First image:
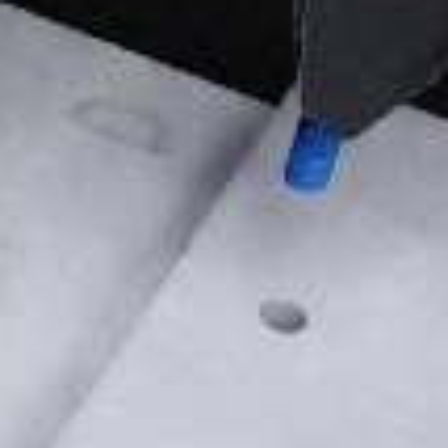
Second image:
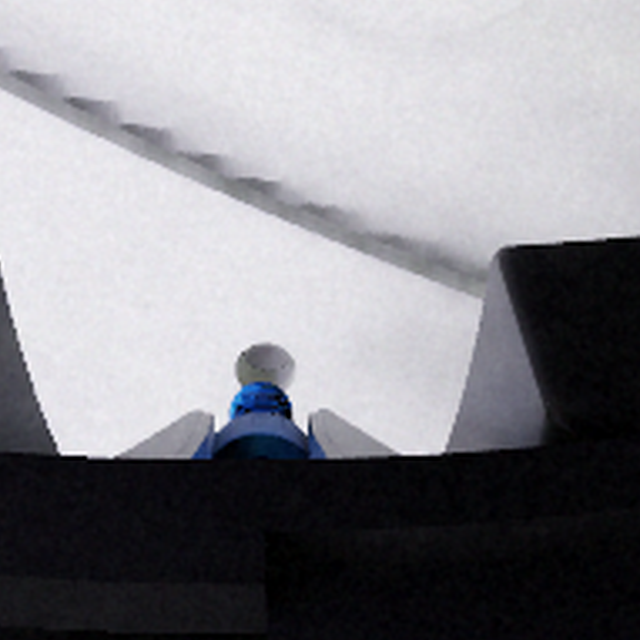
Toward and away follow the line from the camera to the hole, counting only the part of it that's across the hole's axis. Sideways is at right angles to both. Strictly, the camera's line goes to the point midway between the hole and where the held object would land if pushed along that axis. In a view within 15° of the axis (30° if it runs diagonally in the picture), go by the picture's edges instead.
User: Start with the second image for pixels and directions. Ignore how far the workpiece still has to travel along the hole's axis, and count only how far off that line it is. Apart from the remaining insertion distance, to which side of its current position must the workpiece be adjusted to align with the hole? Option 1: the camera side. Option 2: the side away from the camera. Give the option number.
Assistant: 2
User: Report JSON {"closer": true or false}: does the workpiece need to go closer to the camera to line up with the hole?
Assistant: {"closer": false}
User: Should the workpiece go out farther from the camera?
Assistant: Yes
